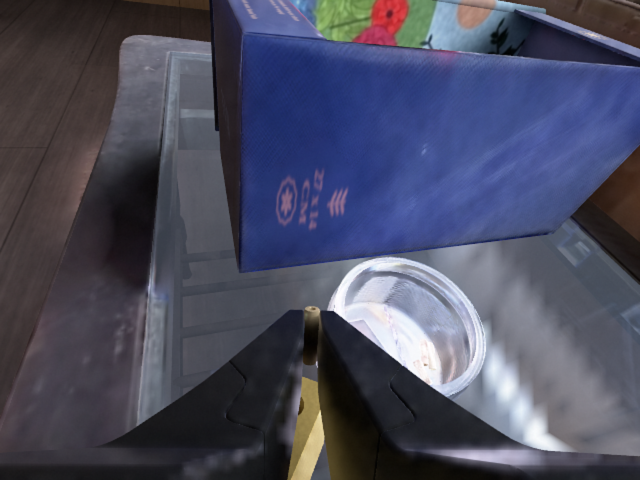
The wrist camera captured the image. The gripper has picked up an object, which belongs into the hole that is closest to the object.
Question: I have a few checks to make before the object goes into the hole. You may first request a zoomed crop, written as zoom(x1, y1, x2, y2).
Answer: zoom(240, 290, 390, 440)
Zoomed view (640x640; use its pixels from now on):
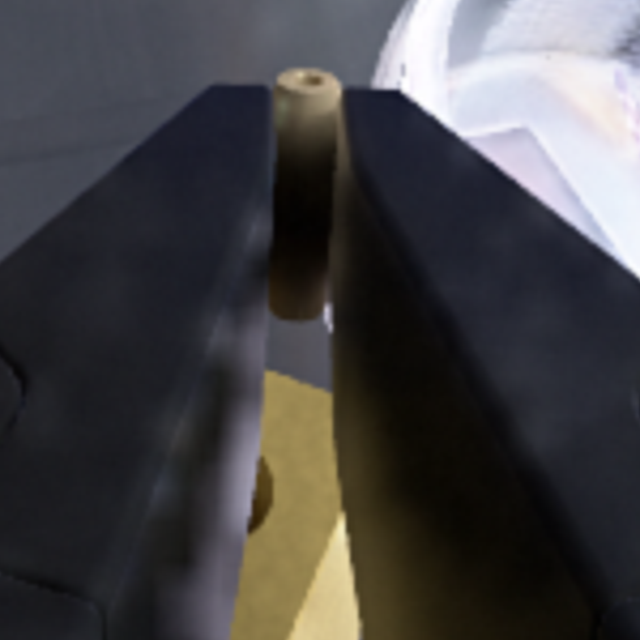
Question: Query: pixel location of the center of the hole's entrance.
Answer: [209, 489]
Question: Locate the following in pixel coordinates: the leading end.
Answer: [296, 306]
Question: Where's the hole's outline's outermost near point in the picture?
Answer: [203, 550]
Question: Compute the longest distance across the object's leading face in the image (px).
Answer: 64 px
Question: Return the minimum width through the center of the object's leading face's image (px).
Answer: 35 px
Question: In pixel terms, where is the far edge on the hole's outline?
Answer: [214, 432]
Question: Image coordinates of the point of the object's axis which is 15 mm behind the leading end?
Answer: [307, 88]
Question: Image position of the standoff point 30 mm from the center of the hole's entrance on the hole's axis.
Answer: [224, 152]
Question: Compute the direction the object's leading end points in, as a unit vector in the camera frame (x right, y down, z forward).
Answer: [-0.05, 0.98, 0.18]
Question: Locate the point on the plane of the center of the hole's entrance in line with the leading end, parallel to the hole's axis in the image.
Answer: [282, 487]
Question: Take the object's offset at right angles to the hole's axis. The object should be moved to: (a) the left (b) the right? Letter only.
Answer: a
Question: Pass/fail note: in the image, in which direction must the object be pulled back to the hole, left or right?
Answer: Left
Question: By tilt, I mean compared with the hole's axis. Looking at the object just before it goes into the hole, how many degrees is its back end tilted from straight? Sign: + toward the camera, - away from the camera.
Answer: -15.5°
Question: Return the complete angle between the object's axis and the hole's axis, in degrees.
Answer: 15.5°
